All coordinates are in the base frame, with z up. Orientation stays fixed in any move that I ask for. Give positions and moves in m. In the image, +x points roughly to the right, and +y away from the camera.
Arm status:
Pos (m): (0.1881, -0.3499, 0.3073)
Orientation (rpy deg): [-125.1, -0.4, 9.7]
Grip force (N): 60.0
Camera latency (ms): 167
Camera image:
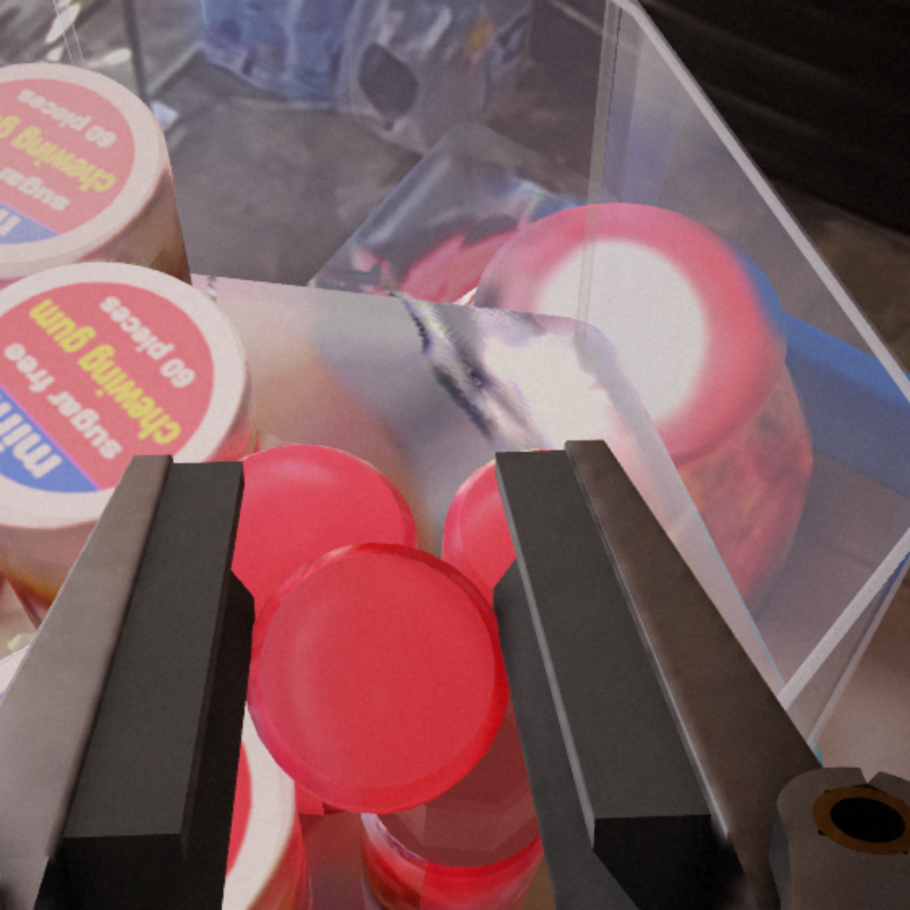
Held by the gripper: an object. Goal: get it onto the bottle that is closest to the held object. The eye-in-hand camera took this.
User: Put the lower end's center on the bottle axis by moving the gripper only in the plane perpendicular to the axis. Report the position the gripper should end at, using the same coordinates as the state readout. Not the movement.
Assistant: (0.2000, -0.3499, 0.3073)
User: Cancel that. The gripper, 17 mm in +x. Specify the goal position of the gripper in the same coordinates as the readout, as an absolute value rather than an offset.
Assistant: (0.2051, -0.3499, 0.3073)
